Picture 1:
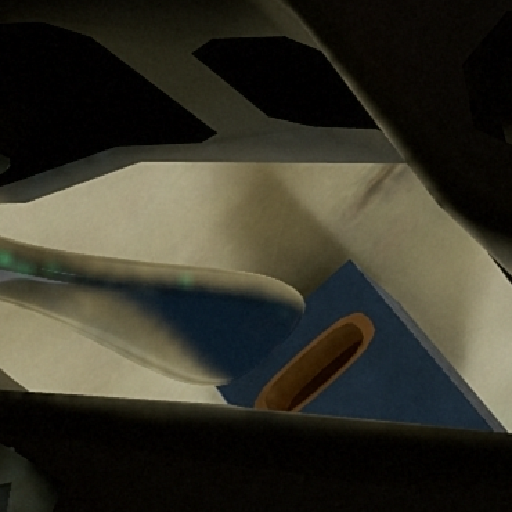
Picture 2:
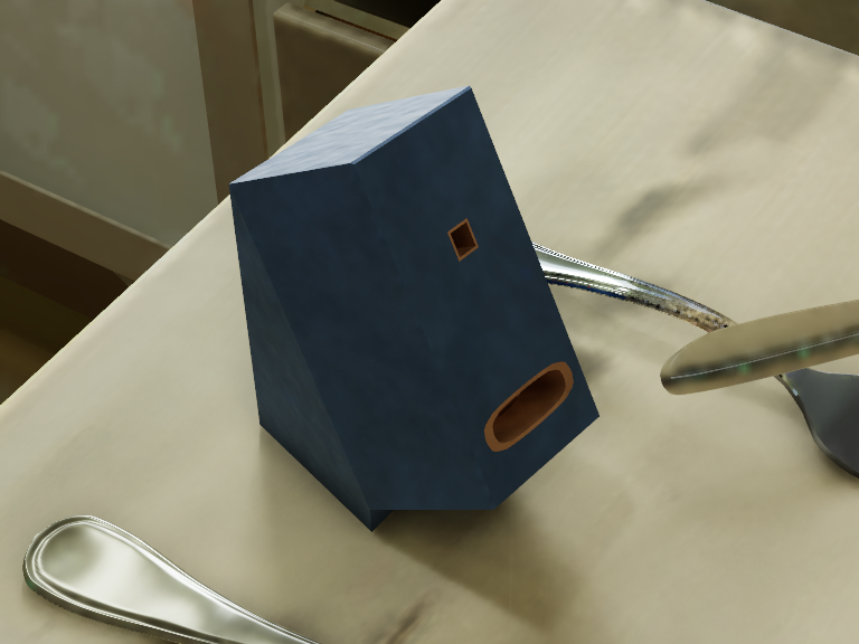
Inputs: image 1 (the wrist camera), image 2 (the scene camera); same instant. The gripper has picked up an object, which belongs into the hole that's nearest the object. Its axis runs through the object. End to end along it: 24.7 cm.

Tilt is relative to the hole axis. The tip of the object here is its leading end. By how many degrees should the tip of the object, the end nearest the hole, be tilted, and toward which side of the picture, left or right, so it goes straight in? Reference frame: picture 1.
2° to the left

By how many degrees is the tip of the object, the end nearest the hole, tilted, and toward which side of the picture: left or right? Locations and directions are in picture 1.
2° to the right

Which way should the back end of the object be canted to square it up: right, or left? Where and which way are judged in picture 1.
It should be canted right.

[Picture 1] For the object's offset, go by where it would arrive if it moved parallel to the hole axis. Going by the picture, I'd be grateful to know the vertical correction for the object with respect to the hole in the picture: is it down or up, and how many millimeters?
Up, 5.0 mm

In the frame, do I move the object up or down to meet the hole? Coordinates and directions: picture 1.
up

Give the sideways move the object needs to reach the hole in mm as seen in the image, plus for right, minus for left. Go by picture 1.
-6.8 mm

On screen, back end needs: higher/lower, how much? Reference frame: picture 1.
Higher, 8°

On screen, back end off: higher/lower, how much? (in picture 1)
Lower, 8°

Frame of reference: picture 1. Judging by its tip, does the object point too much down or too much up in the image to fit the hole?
up
